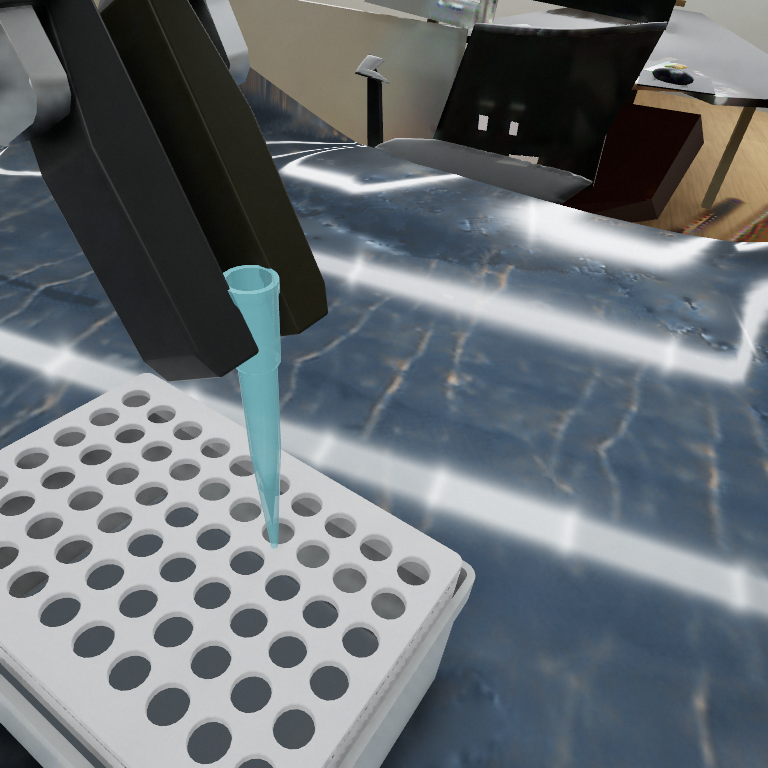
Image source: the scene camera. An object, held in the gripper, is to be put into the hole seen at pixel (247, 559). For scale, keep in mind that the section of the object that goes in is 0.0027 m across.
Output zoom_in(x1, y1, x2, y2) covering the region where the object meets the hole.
zoom_in(220, 450, 370, 600)
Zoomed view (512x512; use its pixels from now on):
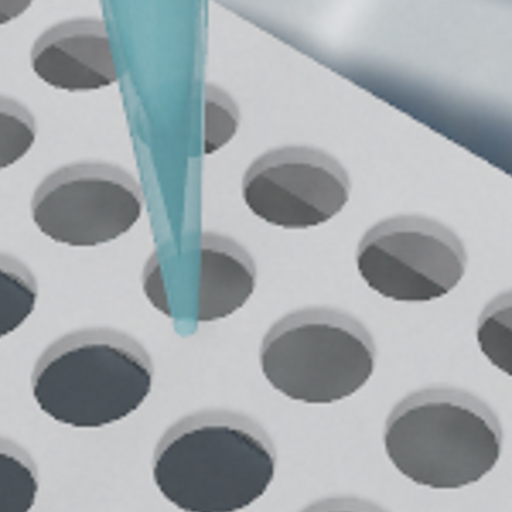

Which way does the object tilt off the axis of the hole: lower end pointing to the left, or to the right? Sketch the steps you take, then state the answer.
Lower end at (186, 326)
20 mm back along its center line: (168, 127)
If it were straight, that would be at (188, 120)
The difference has a component of 20.1 px to the left
At about 16.61 px/mm, that's 20.1 / 16.61 = 1.2 mm
Its tail end leans asin(1.2 / 20) = 3° that way, so its lower end points to the right
Answer: Right

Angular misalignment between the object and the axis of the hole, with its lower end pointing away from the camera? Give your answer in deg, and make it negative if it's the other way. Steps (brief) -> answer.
If it were straight, the object would be seen about 38° from end-on
It's seen about 36° from end-on
Its tail end leans 38 - 36 = 2° nearer to the camera, so its lower end points further from the camera
Answer: 2

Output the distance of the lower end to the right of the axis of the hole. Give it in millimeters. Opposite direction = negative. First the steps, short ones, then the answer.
Lower end at (186, 326), hole at (92, 374)
Gap along the axis ≈ 1.5 mm
Pushed straight in, it lands at (185, 340)
Its miss has a component of 93.8 px to the right
Scale that way ≈ 15.3 px/mm
Offset = 93.8 / 15.3 = 6.1 mm
Answer: 6.1

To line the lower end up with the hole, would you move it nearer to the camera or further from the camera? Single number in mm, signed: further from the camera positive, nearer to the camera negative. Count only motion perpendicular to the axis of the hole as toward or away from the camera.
-2.3

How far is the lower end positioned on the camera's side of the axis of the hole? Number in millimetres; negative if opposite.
-2.3
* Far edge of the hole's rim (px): (93, 326)
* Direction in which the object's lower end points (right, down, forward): [-0.06, 0.77, 0.63]
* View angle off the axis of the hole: 37°
